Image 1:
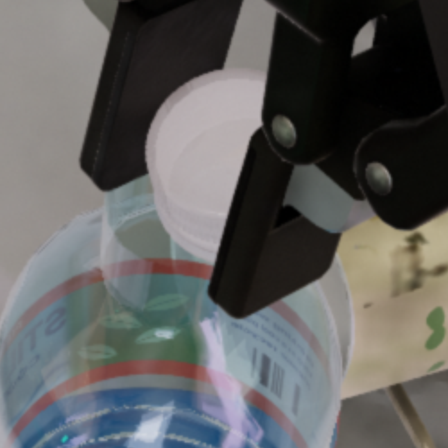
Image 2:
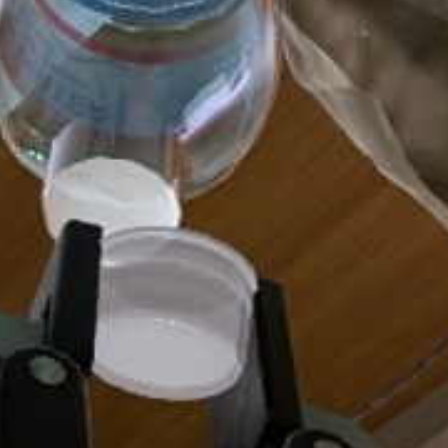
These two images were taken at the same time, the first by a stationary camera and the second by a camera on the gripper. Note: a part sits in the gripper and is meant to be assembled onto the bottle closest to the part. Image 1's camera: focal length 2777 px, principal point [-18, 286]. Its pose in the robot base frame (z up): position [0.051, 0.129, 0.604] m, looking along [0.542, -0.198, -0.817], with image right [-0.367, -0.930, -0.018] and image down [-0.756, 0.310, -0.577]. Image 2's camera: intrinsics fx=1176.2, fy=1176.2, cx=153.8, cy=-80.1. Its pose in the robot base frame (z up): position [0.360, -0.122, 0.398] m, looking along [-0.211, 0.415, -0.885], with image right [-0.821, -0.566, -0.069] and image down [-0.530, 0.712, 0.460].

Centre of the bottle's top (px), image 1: [178, 206]
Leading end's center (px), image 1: [243, 185]
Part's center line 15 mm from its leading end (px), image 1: [230, 140]
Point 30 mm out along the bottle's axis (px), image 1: [186, 89]
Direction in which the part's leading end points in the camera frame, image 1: [0.22, 0.42, 0.88]
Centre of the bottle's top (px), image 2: [110, 213]
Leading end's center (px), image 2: [171, 275]
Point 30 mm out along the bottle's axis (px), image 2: [90, 346]
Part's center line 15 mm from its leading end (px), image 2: [158, 361]
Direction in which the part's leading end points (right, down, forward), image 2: [0.14, -0.66, 0.74]
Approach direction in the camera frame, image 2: [0.07, -0.46, 0.89]
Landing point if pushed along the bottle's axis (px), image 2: [175, 217]
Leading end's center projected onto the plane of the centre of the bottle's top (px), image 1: [238, 237]
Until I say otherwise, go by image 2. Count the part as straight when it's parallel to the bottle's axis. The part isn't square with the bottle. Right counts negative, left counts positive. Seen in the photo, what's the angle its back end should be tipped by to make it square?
-3.0°
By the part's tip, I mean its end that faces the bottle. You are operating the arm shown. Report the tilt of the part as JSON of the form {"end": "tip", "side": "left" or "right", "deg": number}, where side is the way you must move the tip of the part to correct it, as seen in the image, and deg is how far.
{"end": "tip", "side": "left", "deg": 3.0}
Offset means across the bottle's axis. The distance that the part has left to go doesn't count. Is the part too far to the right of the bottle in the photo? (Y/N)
Y
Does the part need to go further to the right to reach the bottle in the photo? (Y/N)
N
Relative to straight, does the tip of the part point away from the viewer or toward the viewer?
toward
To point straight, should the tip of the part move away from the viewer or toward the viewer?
away
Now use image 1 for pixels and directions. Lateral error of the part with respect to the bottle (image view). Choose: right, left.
Right
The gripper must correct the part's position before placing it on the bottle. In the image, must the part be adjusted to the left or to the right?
To the left
